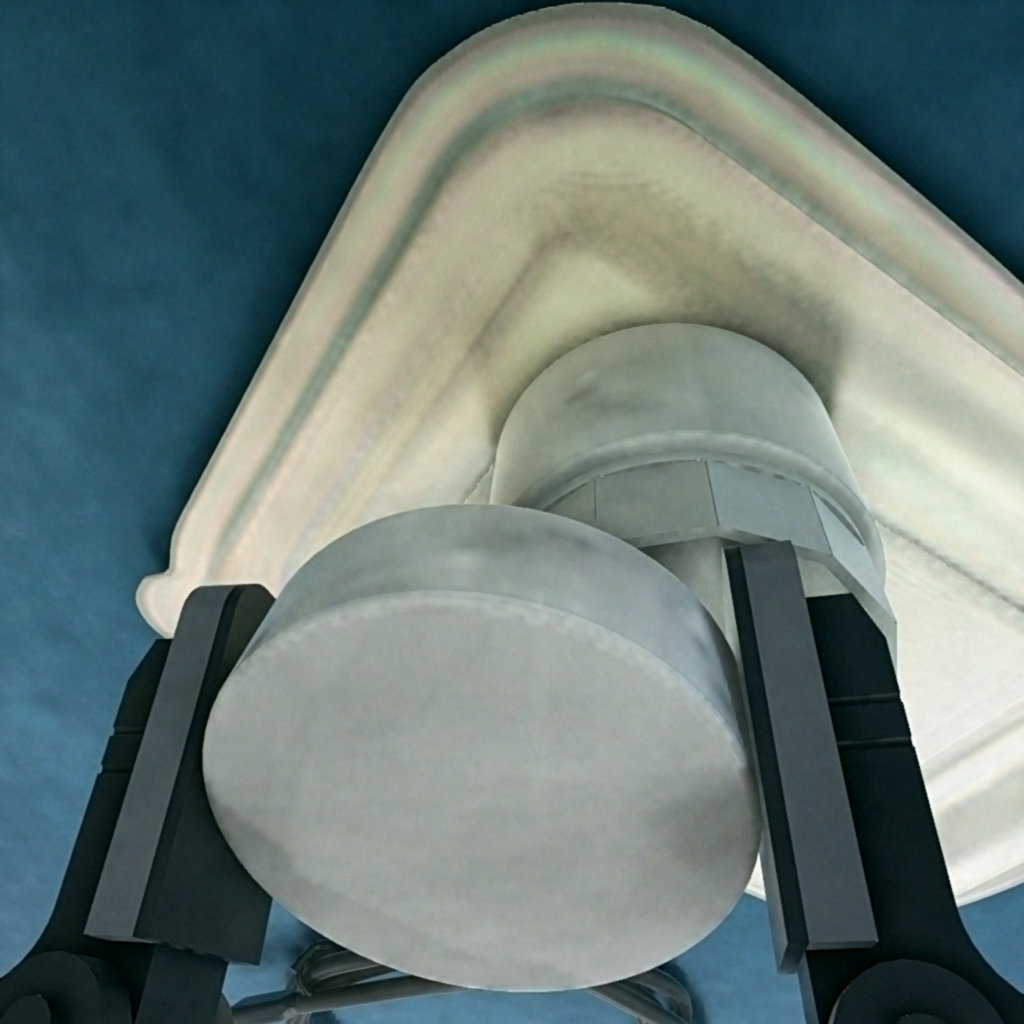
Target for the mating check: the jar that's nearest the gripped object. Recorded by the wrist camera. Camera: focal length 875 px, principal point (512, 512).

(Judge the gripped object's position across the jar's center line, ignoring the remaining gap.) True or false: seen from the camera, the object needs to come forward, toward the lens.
False
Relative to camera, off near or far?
Near
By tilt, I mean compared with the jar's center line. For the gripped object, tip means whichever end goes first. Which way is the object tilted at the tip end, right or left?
Right
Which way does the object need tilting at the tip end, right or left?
Left
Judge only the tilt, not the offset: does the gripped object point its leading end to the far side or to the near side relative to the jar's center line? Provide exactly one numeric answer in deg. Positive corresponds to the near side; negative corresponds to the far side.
-6.9
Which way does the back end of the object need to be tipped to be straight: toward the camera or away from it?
The back end needs to be tipped away from the camera.
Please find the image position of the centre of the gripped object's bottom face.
(496, 710)
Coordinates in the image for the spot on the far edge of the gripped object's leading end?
(509, 870)
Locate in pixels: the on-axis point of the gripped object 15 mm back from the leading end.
(473, 819)
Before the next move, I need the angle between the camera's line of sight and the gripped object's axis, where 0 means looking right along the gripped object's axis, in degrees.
44.0°
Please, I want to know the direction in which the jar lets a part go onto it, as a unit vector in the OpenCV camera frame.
[0.06, -0.60, 0.80]
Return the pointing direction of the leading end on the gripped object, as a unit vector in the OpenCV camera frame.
[0.13, -0.50, 0.85]
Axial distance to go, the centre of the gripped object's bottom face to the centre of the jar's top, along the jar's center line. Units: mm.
6 mm
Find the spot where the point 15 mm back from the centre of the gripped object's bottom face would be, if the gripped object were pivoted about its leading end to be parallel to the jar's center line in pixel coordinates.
(485, 831)
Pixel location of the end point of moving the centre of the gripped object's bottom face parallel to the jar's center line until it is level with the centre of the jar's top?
(500, 671)
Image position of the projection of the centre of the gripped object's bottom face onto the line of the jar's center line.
(692, 728)
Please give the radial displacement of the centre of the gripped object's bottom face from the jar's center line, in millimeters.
22 mm
